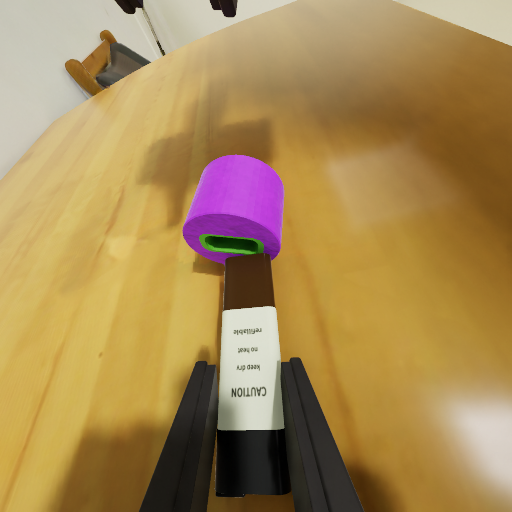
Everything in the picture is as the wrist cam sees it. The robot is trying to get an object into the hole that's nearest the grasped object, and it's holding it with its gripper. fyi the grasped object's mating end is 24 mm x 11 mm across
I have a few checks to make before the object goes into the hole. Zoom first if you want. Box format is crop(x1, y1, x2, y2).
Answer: crop(80, 170, 350, 440)
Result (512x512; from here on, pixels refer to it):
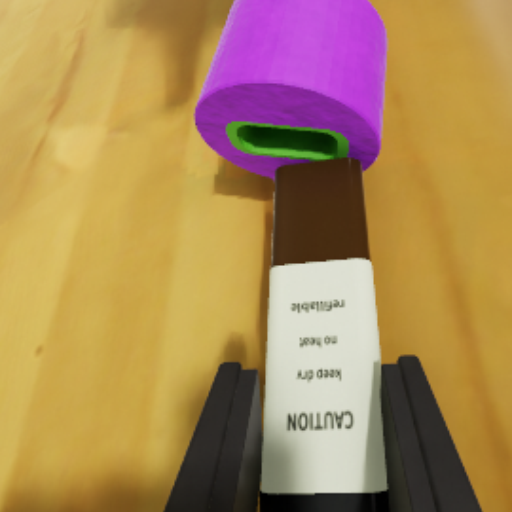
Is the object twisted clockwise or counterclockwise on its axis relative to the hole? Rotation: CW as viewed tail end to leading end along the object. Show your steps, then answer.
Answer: Across its leading end, its midline runs from (277, 176) to (361, 165)
Matched to the hole, that would run from (275, 172) to (362, 169)
So it's rolled about 10° counterclockwise
=> Counterclockwise
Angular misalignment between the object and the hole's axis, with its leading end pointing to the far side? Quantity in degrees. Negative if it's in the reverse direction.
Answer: 3
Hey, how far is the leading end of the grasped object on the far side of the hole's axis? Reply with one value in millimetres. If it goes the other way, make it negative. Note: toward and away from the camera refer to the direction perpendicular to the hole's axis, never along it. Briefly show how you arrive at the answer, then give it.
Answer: Leading end at (318, 171), hole at (287, 143)
Gap along the axis ≈ 3.7 mm
Pushed straight in, it lands at (320, 159)
Its miss has a component of 10.4 px to the far side
Scale that way ≈ 1.79 px/mm
Offset = 10.4 / 1.79 = 5.8 mm
=> 5.8
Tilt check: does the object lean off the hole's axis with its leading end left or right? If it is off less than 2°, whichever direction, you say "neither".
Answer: Left
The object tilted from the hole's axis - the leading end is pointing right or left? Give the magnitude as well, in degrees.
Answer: 9° left
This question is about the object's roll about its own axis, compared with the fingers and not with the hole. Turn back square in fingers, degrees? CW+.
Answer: +12°
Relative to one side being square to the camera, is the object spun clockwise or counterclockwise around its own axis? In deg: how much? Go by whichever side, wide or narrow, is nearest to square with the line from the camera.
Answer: 11° counterclockwise
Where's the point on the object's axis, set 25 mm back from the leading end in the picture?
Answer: (321, 260)
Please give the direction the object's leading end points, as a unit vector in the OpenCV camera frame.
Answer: [-0.04, -0.86, 0.51]
